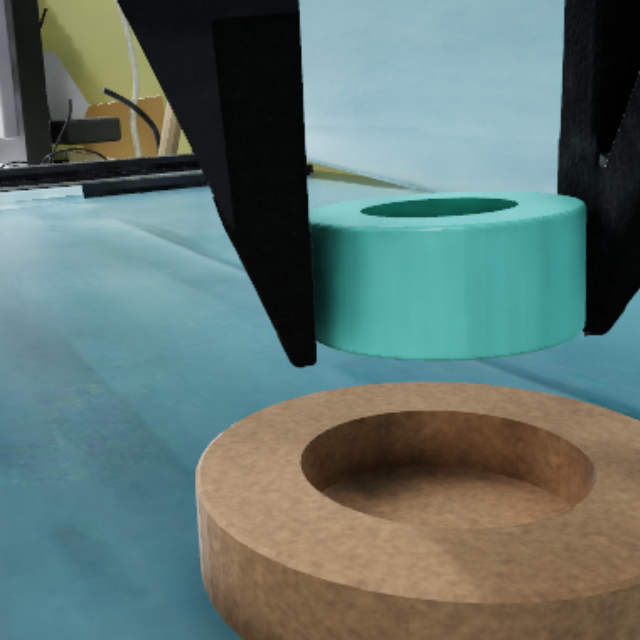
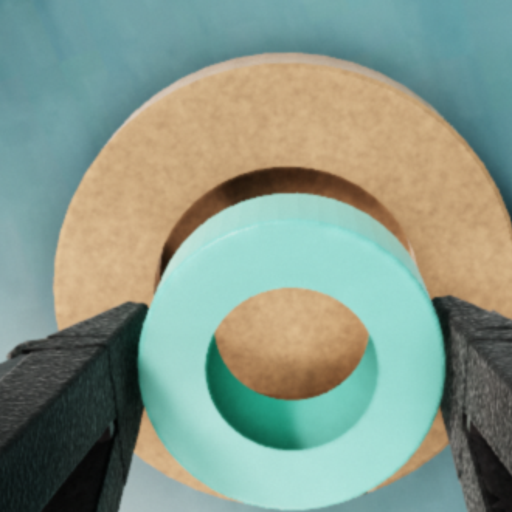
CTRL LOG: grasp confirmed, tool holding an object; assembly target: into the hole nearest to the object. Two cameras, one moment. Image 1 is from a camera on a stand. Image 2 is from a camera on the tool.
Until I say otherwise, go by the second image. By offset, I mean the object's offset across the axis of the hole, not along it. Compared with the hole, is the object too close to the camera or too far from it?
Too close
